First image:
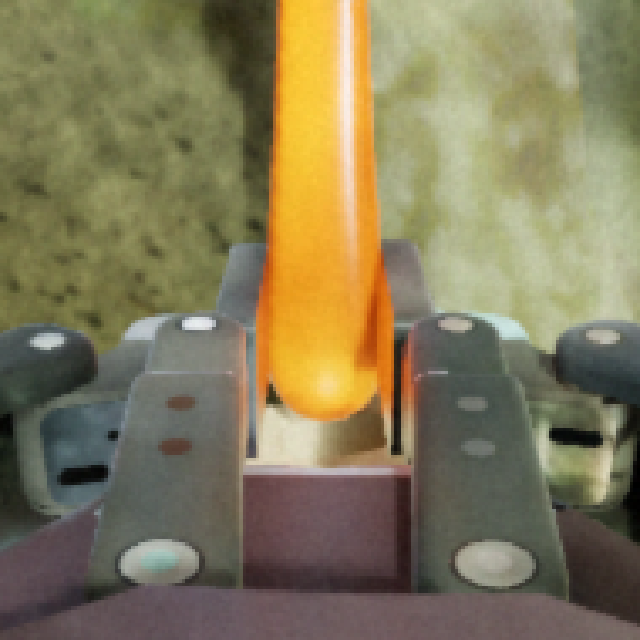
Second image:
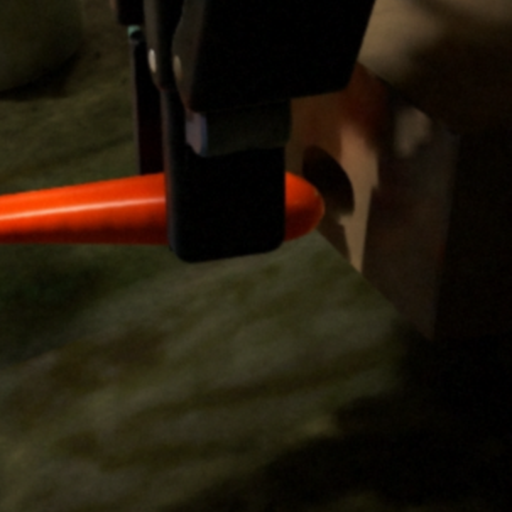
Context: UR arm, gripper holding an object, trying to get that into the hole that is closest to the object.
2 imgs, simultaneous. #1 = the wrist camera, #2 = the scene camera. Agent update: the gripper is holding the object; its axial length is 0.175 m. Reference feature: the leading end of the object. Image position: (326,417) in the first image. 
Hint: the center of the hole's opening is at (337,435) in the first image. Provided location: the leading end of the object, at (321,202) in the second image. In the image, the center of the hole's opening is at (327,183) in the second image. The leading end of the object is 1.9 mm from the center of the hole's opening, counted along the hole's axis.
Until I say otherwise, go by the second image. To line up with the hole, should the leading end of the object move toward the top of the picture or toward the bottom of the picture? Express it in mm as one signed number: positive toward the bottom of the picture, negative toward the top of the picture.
-3.5
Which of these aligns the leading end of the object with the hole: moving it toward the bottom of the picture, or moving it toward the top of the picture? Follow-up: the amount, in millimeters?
3.5 mm up
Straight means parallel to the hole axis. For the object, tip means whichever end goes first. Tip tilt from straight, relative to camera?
4° toward the camera.
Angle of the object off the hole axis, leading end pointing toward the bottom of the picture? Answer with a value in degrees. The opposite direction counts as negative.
+4
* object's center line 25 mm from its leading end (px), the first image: (322,296)
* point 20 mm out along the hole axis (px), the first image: (323,338)
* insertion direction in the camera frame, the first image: [0.12, 0.92, 0.36]
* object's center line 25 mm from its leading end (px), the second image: (202,208)
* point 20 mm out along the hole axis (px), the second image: (235,195)
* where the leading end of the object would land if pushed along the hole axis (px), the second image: (329,200)
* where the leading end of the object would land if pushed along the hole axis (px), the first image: (328,426)
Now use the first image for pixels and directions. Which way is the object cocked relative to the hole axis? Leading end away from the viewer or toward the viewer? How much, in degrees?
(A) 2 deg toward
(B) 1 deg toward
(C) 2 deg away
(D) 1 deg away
C
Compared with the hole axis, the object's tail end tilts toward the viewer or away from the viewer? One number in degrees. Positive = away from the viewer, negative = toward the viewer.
-2
